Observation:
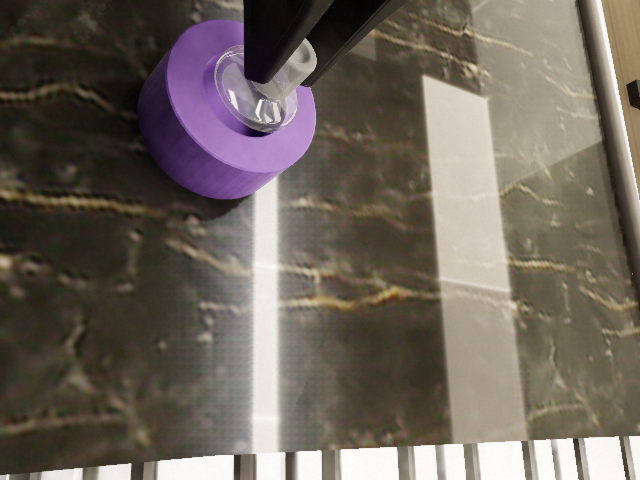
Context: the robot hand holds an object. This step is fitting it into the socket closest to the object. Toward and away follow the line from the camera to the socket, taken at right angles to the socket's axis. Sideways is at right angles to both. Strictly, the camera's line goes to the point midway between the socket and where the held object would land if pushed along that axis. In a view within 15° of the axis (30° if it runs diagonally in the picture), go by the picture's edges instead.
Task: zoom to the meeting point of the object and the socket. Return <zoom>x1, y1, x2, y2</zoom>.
<zoom>170, 10, 330, 170</zoom>
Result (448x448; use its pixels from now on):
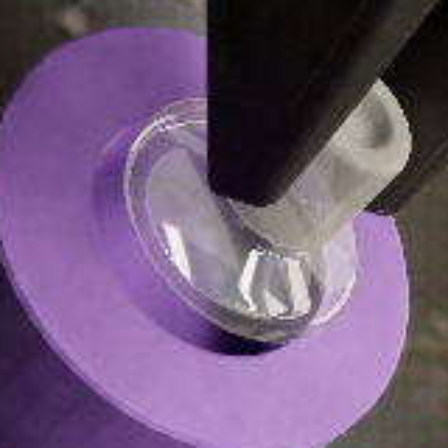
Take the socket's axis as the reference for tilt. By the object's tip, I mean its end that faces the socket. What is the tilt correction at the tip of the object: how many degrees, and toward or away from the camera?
8° away from the camera
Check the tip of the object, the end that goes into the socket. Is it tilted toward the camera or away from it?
Toward the camera
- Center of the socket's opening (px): (212, 234)
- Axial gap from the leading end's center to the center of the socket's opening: 4.2 mm
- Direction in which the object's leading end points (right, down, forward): [-0.62, 0.38, 0.69]
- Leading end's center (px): (232, 230)
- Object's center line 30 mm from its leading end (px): (356, 114)
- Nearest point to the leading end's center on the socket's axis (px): (225, 220)
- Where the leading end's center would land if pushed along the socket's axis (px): (218, 244)
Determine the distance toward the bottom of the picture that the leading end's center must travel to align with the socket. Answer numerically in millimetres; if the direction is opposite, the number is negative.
-1.7
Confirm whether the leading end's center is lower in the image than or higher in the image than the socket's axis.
Lower
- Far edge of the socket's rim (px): (281, 165)
